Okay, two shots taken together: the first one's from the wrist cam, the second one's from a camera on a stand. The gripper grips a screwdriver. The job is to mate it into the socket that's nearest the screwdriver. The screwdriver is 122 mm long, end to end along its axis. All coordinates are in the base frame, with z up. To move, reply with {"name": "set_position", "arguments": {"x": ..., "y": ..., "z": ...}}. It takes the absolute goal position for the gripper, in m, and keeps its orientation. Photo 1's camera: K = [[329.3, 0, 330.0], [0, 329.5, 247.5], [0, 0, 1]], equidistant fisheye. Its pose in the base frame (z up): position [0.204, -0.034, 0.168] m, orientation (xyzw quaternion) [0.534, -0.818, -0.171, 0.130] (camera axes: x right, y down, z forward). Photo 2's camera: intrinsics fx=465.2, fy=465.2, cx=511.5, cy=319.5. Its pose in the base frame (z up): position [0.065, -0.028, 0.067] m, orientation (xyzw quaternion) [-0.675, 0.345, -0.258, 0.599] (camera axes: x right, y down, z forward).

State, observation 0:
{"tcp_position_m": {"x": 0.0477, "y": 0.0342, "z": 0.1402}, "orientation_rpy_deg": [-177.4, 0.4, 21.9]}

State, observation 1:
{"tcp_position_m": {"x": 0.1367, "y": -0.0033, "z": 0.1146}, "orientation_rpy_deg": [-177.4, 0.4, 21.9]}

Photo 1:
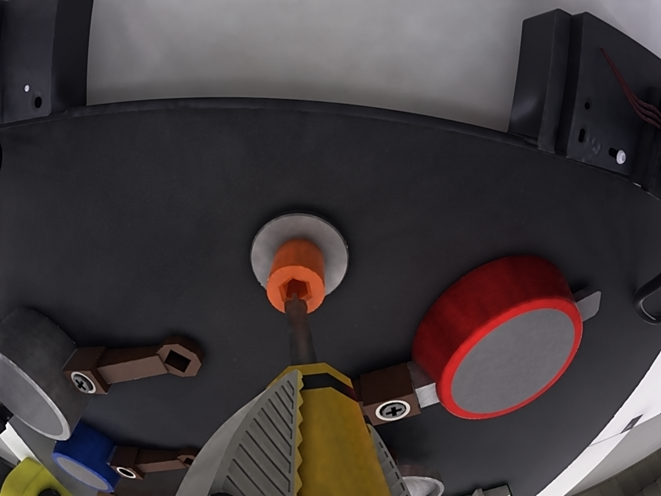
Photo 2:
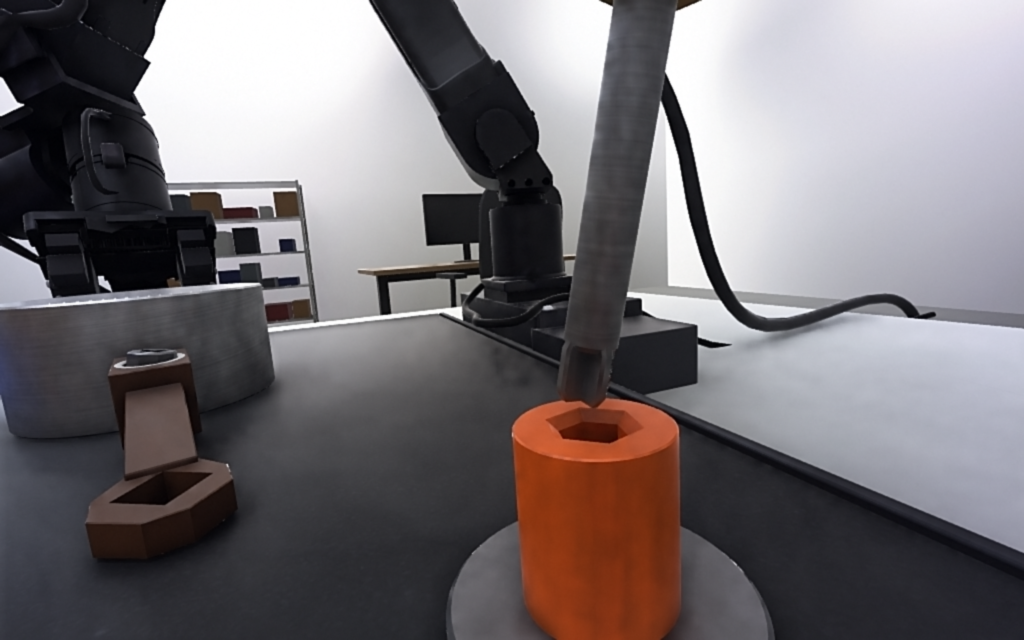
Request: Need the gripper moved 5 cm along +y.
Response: {"name": "set_position", "arguments": {"x": 0.1367, "y": 0.0467, "z": 0.1146}}
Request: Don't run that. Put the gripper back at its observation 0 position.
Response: {"name": "set_position", "arguments": {"x": 0.0477, "y": 0.0342, "z": 0.1402}}
